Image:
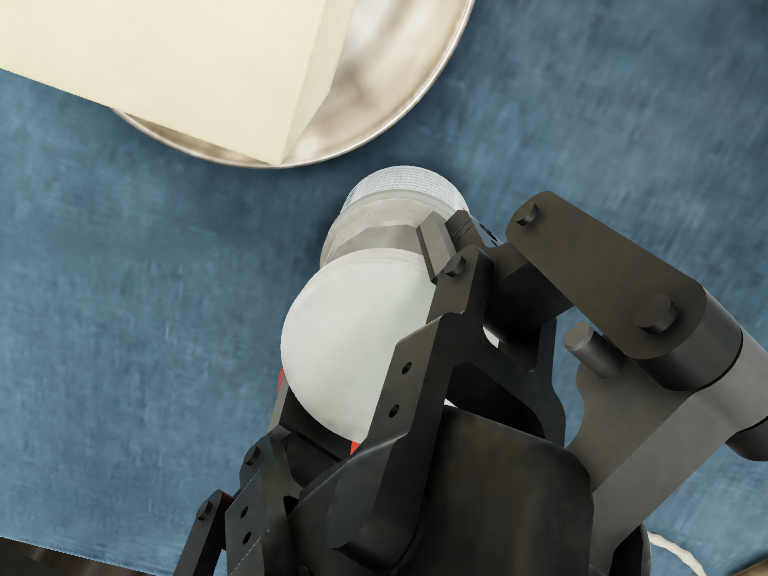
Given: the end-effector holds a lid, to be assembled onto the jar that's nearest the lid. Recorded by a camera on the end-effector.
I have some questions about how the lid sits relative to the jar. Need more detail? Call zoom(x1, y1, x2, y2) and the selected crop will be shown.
zoom(220, 90, 610, 480)
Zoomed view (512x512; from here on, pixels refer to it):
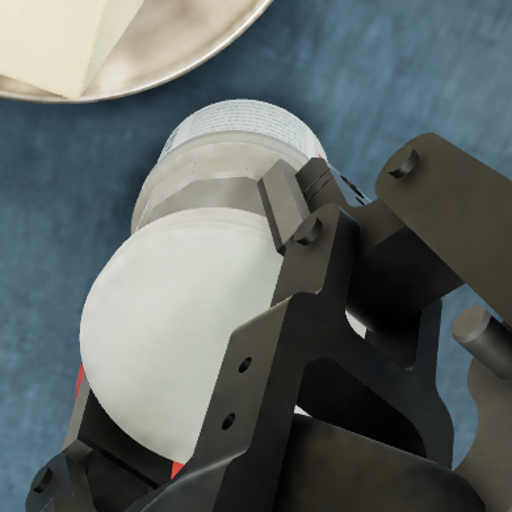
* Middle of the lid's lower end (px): (219, 330)
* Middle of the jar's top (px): (230, 263)
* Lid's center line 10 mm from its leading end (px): (212, 353)
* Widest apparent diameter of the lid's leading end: 260 px
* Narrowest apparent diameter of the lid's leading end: 232 px
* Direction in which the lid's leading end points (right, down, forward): [0.15, -0.35, 0.92]
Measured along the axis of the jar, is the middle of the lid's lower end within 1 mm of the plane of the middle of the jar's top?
No
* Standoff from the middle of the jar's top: 25.2 mm
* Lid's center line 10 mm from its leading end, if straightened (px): (215, 360)
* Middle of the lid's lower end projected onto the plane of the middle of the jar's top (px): (229, 268)
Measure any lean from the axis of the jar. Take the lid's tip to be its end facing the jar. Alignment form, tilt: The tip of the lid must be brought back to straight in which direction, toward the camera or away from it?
The tip must be brought back 8° toward the camera.
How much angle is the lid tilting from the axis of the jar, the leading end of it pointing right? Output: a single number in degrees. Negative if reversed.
4
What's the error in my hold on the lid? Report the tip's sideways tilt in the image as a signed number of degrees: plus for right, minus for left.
4°
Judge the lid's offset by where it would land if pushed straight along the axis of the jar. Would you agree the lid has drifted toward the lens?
No
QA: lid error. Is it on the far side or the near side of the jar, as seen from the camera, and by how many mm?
Far side, 1.2 mm
